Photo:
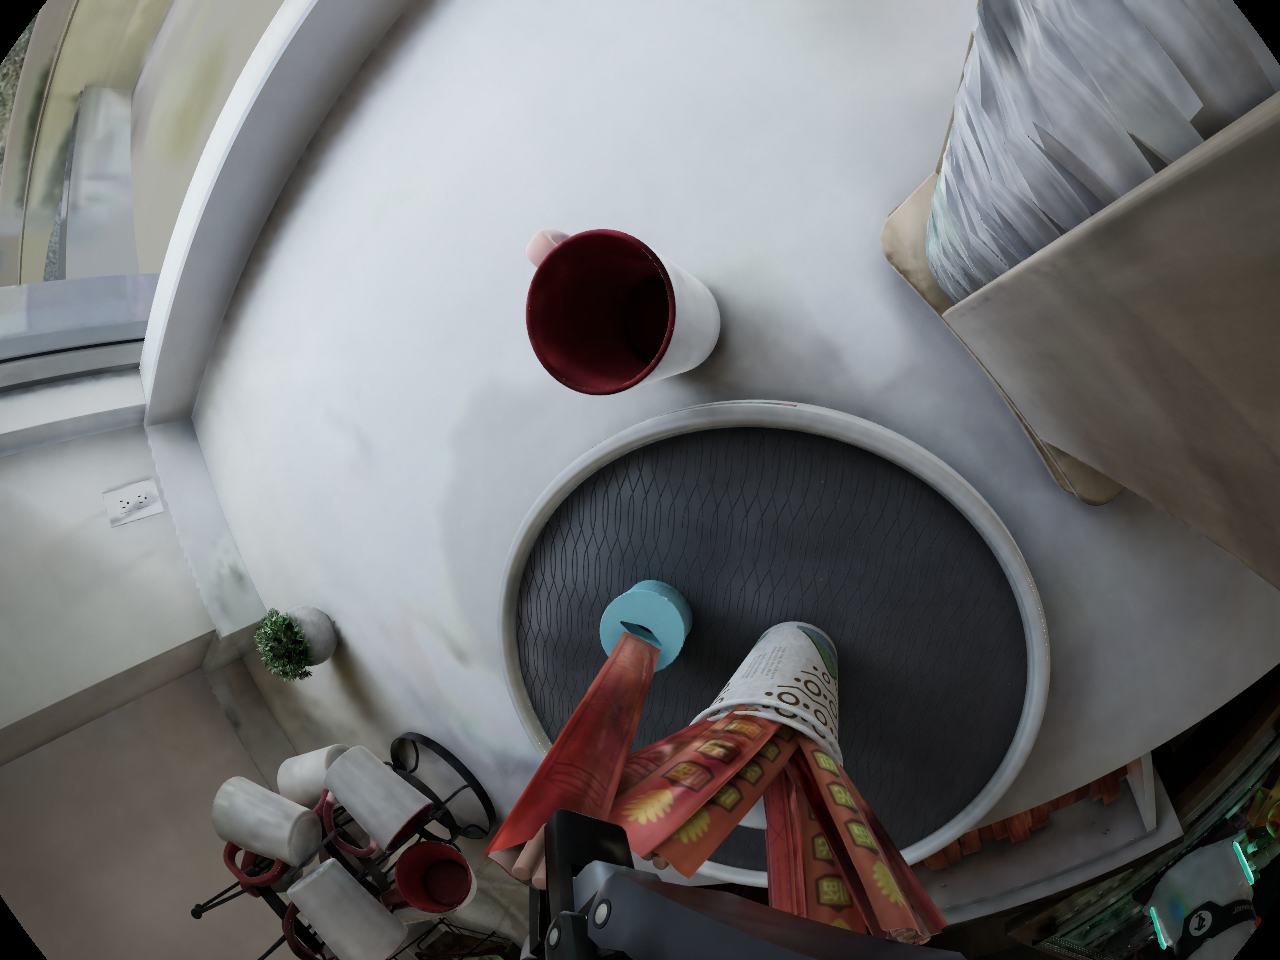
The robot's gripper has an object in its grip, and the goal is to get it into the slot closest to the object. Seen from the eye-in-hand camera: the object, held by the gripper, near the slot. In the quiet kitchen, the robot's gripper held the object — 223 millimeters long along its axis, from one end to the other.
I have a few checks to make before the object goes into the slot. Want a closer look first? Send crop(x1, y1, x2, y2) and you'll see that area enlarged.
crop(600, 600, 700, 700)
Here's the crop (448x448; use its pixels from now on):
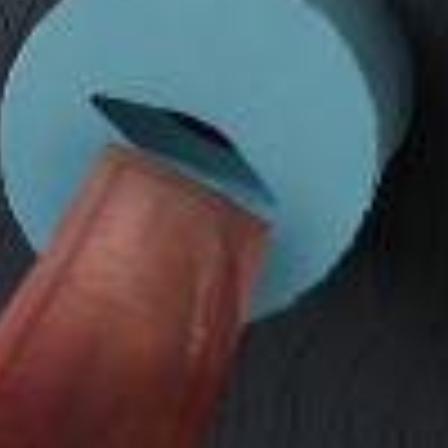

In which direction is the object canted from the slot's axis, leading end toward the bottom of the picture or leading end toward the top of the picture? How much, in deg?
5° up

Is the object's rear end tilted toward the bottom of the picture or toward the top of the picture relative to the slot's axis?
down

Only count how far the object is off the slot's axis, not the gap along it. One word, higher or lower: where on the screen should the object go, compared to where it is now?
higher

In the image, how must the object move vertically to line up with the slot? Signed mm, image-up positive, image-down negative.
+4.6 mm

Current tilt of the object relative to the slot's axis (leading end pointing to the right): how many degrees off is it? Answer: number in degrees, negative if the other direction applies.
-1
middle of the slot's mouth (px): (186, 146)
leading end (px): (191, 180)

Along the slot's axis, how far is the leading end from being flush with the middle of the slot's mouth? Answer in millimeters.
Hard to tell from nearly end-on: probably 0 to 30 mm. A side view would settle it.
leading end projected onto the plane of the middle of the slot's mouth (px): (192, 178)
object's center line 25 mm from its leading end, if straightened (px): (163, 217)
